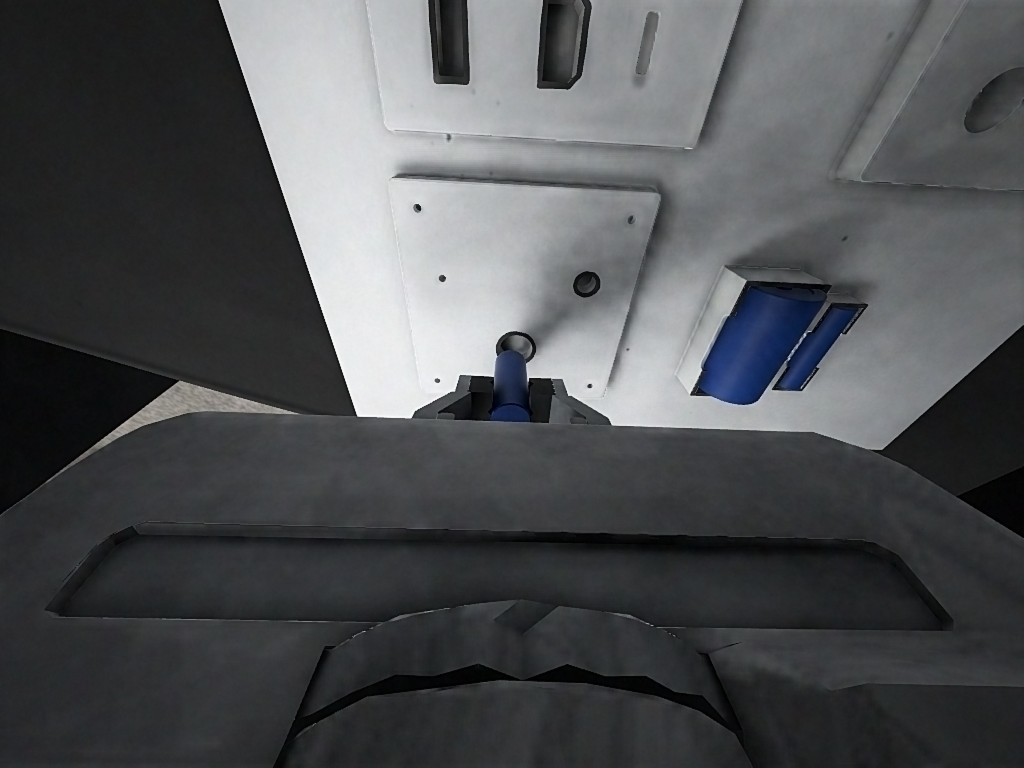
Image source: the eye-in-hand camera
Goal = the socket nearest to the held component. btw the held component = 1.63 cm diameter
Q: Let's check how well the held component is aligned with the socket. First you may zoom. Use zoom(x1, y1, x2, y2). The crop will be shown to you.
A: zoom(460, 300, 620, 460)
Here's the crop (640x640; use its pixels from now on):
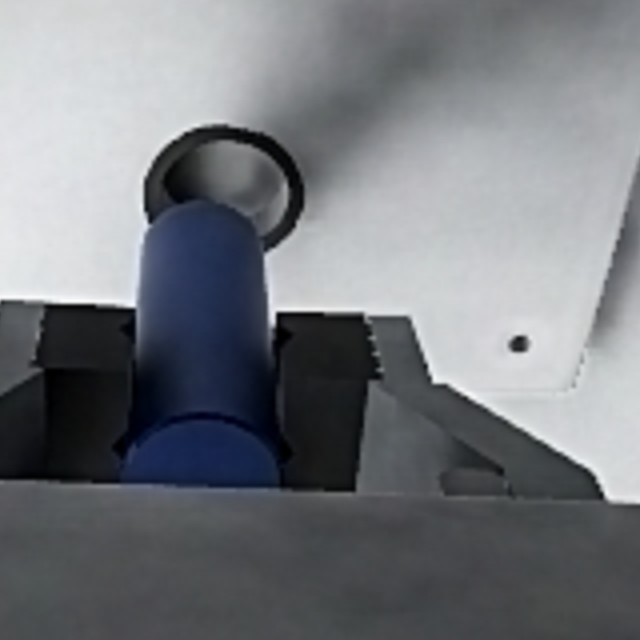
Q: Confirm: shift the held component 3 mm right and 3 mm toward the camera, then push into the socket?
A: No. Tilt the held component's back end 7 degrees away from the camera, pivoting on its leading end. Then make that move, and slide it straight in.
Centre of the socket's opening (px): (224,198)
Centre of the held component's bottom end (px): (202,254)
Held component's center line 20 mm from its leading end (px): (202,331)
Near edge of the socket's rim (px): (223,140)
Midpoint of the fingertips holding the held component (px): (202,358)
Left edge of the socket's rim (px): (158,199)
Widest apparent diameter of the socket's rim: 130 px
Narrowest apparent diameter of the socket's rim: 111 px
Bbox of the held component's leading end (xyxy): [140, 198, 263, 308]
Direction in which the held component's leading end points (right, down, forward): [-0.01, -0.51, 0.86]
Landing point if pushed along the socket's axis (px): (202,216)
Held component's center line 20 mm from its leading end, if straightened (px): (202,348)
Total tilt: 7 degrees
